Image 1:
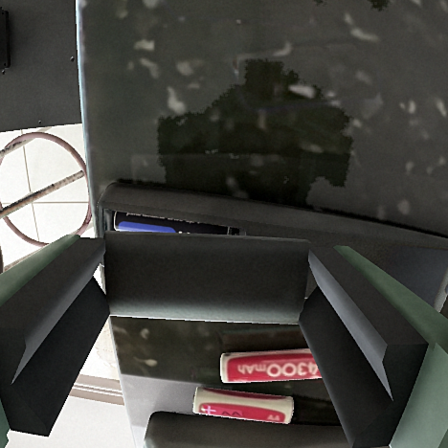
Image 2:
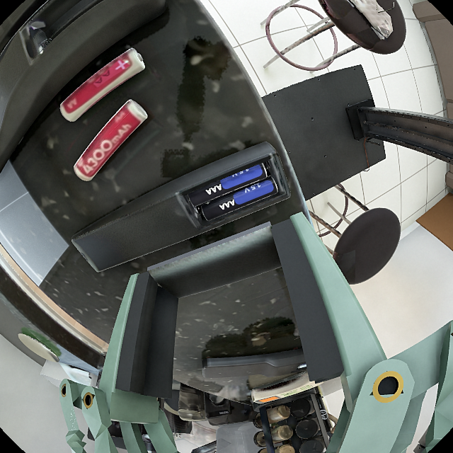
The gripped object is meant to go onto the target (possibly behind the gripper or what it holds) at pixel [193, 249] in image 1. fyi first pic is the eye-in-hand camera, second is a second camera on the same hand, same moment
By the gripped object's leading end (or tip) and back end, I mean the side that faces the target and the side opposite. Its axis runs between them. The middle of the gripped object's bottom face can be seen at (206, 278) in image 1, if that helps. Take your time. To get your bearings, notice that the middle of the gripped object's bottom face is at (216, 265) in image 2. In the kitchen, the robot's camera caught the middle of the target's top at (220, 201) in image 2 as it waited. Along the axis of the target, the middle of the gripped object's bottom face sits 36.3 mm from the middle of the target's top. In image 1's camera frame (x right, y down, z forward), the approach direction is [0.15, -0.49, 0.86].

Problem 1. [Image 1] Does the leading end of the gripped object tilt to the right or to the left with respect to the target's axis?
left
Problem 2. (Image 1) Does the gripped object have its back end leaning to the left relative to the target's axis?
no
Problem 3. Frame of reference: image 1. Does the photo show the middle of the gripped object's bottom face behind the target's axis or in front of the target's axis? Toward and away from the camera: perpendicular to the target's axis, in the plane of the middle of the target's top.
in front
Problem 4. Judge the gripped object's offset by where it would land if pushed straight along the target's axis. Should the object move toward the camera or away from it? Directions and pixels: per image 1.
away
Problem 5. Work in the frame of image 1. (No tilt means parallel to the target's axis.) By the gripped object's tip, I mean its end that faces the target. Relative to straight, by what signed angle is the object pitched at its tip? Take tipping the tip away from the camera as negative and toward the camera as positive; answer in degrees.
-10°
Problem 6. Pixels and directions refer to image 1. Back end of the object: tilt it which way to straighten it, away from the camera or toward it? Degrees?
Away from the camera, 10°
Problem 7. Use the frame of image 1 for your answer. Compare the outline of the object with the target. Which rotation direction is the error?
Counterclockwise
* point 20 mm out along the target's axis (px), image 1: (182, 276)
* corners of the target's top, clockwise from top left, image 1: (95, 200), (303, 230), (287, 298), (97, 268)
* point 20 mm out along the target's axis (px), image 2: (223, 218)
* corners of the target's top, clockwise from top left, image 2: (145, 207), (278, 150), (292, 198), (171, 247)
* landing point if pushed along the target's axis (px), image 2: (212, 223)
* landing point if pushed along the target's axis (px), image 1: (220, 227)
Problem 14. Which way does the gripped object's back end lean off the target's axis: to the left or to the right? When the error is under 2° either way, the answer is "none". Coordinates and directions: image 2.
left
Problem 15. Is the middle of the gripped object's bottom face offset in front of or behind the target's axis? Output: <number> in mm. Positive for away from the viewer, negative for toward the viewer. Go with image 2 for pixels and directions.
12.2
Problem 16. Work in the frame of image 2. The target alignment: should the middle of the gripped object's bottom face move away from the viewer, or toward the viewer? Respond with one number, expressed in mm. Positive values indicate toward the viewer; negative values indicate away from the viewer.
12.2
